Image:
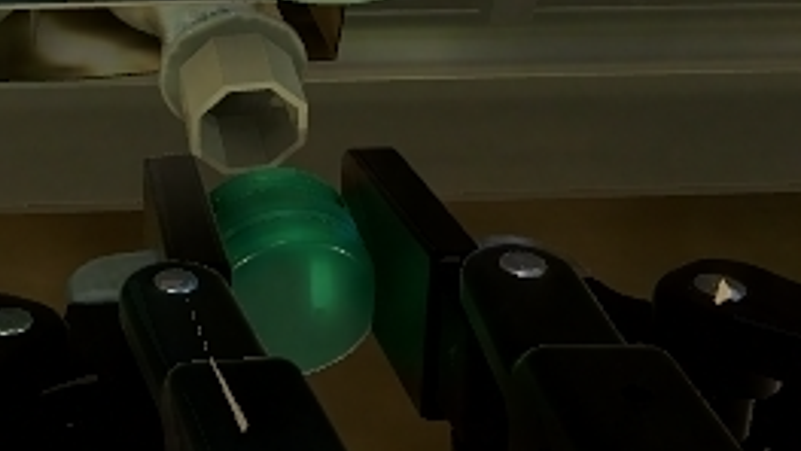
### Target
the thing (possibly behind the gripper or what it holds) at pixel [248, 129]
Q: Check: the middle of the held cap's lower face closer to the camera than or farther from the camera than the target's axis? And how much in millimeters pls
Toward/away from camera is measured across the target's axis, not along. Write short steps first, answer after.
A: Leading end at (266, 236), target at (248, 129)
Gap along the axis ≈ 22.3 mm
Pushed straight on, it lands at (240, 140)
Its miss has a component of 8.6 px farther from the camera
Scale that way ≈ 4.64 px/mm
Offset = 8.6 / 4.64 = 1.9 mm
Answer: farther, 1.9 mm
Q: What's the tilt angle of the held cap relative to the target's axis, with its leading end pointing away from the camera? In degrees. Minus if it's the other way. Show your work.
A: Leading end at (266, 236)
10 mm back along its center line: (280, 279)
If it were straight, that would be at (279, 286)
The difference has a component of 5.9 px closer to the camera
At about 4.86 px/mm, that's 5.9 / 4.86 = 1.2 mm
Its rear end leans asin(1.2 / 10) = 7° that way, so its leading end points farther from the camera
Answer: 7
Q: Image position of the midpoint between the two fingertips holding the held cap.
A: (268, 210)
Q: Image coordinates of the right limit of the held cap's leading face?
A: (350, 213)
